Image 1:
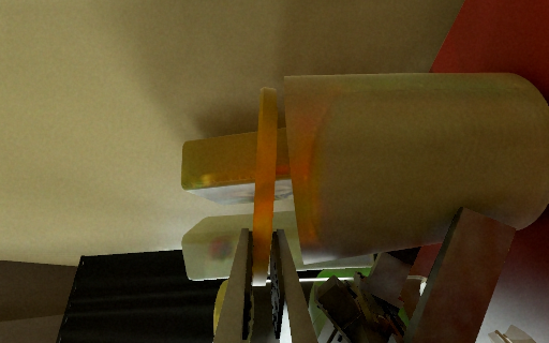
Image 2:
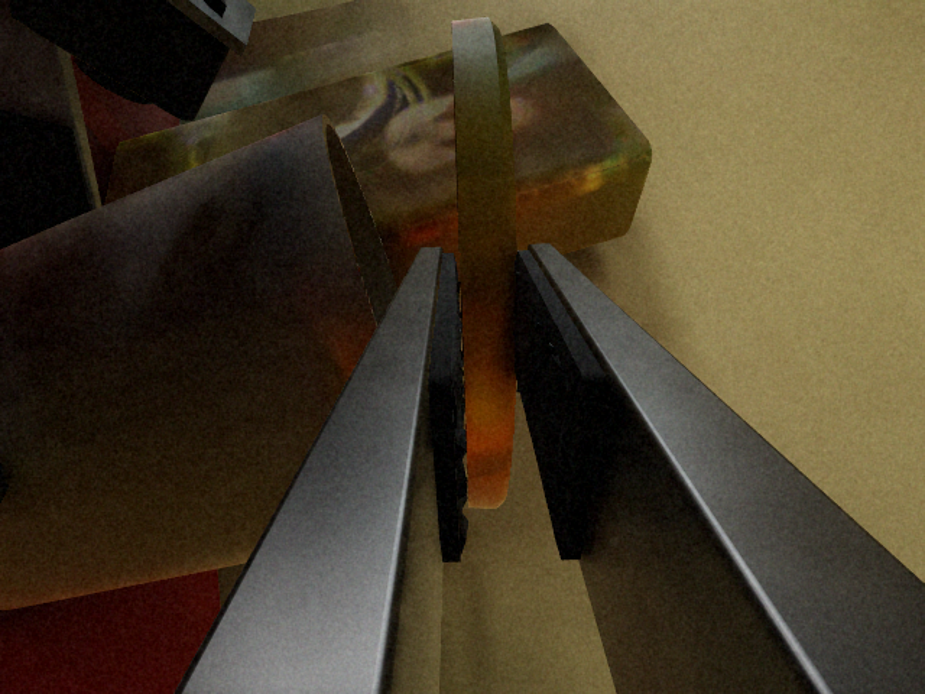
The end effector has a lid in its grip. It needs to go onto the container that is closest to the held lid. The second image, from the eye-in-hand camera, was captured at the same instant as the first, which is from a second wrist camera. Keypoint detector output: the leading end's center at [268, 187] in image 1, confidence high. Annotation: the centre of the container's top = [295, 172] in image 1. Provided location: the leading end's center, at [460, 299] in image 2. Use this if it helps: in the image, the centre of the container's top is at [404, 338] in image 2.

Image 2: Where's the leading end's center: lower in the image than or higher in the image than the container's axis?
Higher
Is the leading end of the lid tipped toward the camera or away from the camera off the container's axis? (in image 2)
Away
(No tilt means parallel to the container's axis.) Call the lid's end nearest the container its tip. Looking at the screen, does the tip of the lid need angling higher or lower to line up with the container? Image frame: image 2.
Lower
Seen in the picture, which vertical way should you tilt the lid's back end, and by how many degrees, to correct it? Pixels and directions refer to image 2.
Up, 15°
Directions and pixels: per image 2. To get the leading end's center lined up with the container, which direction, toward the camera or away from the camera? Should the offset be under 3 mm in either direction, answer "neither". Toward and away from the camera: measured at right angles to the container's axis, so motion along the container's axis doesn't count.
Away
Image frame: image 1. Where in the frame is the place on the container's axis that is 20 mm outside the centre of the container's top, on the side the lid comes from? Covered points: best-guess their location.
[269, 175]
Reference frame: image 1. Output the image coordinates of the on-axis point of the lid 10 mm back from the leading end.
[255, 186]
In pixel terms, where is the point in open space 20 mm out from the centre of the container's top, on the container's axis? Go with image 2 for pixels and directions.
[462, 320]
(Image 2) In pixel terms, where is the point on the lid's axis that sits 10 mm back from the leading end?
[492, 298]
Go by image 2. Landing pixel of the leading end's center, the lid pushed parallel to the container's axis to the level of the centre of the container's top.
[396, 319]
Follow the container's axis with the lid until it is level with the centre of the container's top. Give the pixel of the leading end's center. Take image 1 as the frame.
[296, 184]
